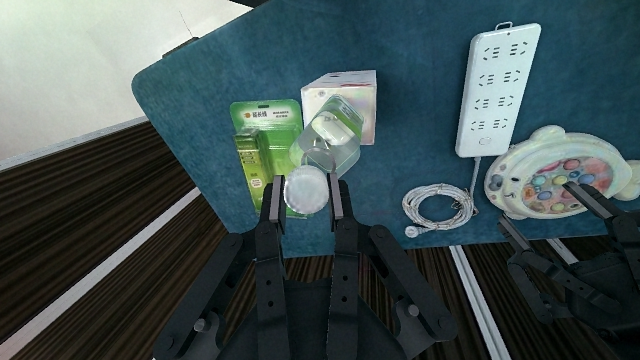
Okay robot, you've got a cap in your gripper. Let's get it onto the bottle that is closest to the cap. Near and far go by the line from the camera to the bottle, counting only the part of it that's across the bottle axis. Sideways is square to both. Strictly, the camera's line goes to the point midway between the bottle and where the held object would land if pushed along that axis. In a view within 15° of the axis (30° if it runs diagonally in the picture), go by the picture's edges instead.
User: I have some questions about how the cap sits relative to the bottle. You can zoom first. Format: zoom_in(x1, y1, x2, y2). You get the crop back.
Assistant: zoom_in(240, 120, 340, 220)
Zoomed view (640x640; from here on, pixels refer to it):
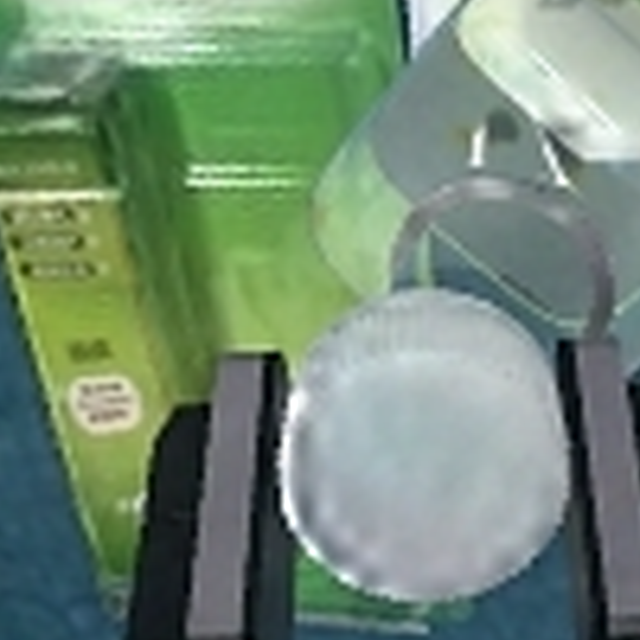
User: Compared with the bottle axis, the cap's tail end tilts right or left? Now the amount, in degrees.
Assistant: 11° right
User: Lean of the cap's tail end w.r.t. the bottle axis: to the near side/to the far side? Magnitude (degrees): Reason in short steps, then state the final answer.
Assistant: Leading end at (425, 412)
10 mm back along its center line: (425, 452)
If it were straight, that would be at (403, 459)
The difference has a component of 13.3 px to the near side
At about 6.97 px/mm, that's 13.3 / 6.97 = 1.9 mm
Its tail end leans asin(1.9 / 10) = 11° that way, so its leading end points to the far side
So: 11° to the near side
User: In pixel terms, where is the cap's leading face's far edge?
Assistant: (382, 520)
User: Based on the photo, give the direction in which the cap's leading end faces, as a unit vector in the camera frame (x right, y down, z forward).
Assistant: [-0.05, -0.44, 0.90]
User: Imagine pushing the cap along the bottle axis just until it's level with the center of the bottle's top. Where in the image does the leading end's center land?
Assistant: (484, 287)
